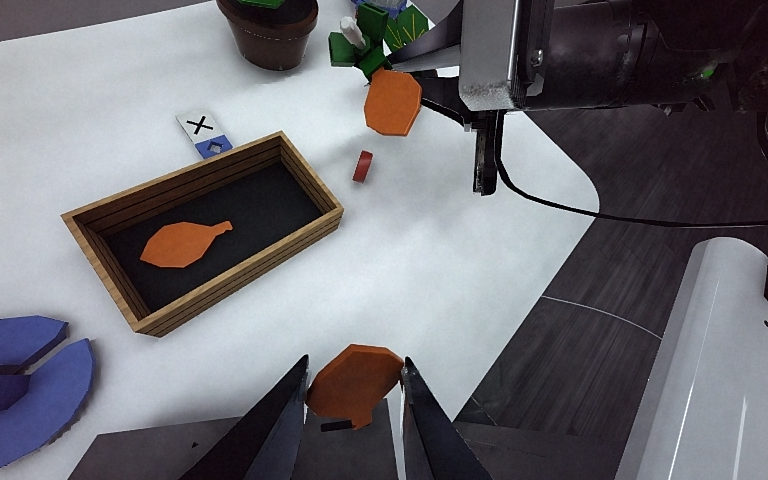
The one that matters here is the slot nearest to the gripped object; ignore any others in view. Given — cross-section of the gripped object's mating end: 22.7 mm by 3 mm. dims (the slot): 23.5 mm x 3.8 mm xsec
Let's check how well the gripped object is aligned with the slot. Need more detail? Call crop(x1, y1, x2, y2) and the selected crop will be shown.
crop(190, 180, 490, 480)
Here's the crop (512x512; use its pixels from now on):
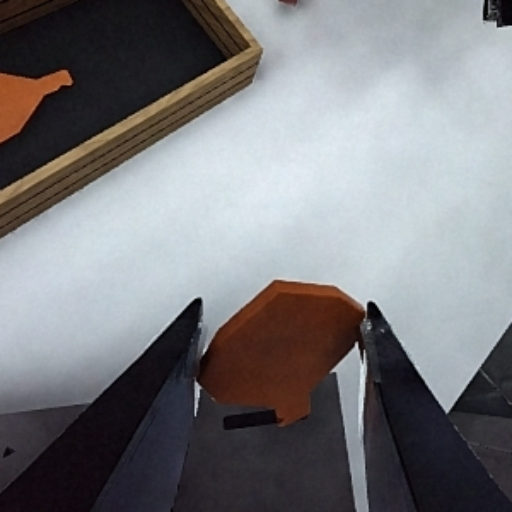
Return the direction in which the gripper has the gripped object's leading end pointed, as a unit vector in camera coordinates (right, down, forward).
[0.00, 0.77, 0.64]
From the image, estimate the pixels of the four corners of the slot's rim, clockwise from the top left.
(223, 416), (306, 405), (307, 419), (222, 430)
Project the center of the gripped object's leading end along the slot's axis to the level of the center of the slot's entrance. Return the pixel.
(296, 460)
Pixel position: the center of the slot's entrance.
(265, 417)
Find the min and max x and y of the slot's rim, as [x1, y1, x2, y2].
[222, 405, 307, 430]
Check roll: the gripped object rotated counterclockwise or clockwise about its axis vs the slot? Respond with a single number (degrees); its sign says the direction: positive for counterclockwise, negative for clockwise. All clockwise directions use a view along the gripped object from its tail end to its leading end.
15
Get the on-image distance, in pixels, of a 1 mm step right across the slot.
3.7
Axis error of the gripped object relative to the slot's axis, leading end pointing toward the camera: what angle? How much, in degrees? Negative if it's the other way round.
-10
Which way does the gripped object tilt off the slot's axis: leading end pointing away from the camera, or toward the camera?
Away
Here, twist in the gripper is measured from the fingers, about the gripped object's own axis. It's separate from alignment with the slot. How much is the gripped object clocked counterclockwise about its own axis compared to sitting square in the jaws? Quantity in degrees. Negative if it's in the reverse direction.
22
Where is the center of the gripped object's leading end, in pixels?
(293, 415)
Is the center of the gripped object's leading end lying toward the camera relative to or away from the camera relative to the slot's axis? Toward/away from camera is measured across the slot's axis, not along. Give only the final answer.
Toward
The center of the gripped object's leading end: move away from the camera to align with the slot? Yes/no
Yes
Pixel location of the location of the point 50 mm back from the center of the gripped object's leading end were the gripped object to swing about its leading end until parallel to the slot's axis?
(281, 267)
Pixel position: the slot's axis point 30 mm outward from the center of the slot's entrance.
(256, 350)
